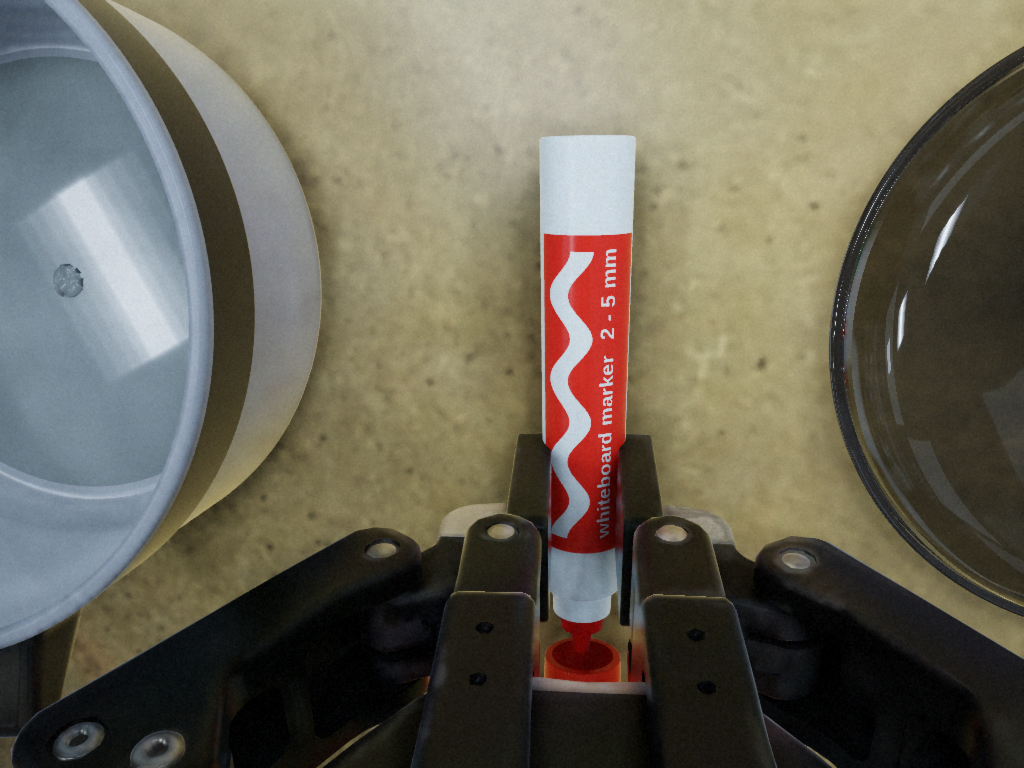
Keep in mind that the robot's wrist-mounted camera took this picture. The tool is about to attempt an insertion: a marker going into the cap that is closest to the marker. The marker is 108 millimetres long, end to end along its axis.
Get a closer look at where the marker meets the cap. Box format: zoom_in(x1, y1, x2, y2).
zoom_in(510, 500, 720, 710)
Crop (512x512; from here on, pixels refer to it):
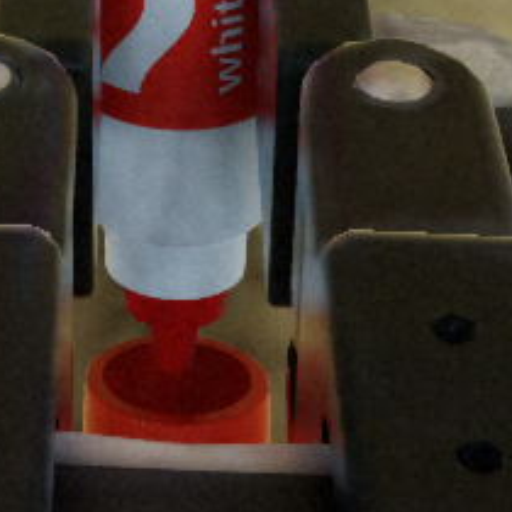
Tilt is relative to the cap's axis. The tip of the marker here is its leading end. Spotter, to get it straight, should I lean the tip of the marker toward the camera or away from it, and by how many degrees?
Toward the camera, 4°
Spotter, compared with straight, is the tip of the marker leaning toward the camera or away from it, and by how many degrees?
Away from the camera, 4°
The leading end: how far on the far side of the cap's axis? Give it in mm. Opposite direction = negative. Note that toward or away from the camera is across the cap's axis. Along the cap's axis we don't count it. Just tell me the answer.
2
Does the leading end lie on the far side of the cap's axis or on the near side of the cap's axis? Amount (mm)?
far side, 2 mm
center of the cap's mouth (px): [176, 377]
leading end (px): [173, 362]
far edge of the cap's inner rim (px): [177, 341]
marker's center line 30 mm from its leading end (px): [177, 54]
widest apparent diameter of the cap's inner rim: 150 px
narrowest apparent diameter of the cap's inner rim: 74 px
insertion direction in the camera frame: [0.00, 0.98, 0.18]
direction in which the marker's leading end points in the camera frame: [0.01, 0.97, 0.25]
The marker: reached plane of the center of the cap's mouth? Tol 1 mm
yes
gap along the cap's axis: 1 mm
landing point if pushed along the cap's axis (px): [173, 368]
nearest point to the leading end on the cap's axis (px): [177, 371]
